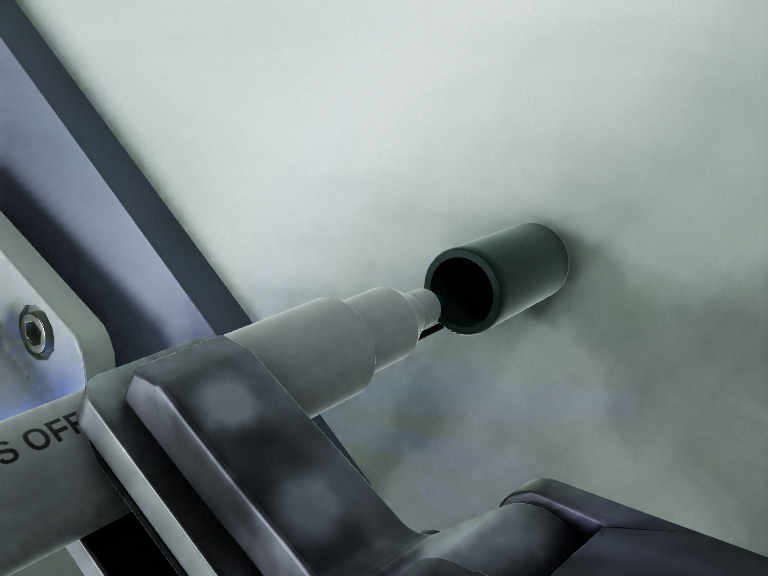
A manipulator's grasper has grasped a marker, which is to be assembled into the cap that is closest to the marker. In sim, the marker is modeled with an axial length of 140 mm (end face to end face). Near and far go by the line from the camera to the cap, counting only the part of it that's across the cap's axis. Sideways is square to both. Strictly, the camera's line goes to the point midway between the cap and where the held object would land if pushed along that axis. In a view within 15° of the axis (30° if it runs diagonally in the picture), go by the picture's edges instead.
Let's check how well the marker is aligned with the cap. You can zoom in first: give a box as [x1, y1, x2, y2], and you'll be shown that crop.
[350, 190, 550, 390]
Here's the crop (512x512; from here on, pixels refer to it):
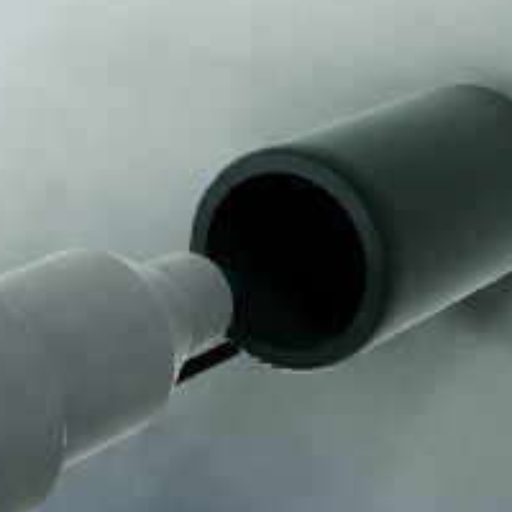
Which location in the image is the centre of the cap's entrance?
(285, 262)
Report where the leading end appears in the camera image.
(227, 282)
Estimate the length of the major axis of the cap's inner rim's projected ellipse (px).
184 px
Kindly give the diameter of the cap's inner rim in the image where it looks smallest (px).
154 px
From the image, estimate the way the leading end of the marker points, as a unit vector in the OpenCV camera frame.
[0.63, -0.25, 0.74]
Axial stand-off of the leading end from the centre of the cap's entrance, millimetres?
2.2 mm
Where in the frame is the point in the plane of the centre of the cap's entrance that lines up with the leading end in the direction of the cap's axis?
(242, 276)
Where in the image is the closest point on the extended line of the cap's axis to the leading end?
(270, 268)
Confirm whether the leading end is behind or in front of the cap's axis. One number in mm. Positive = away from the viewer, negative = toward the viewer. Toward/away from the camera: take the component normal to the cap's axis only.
4.1
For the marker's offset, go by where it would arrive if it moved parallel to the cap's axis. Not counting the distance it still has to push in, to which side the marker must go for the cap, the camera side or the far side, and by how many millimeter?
To the camera side, 4.1 mm.
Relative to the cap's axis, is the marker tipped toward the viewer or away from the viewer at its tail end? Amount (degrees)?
Away, 4°
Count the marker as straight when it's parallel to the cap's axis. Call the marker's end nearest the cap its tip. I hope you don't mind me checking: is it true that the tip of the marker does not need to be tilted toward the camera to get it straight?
Yes
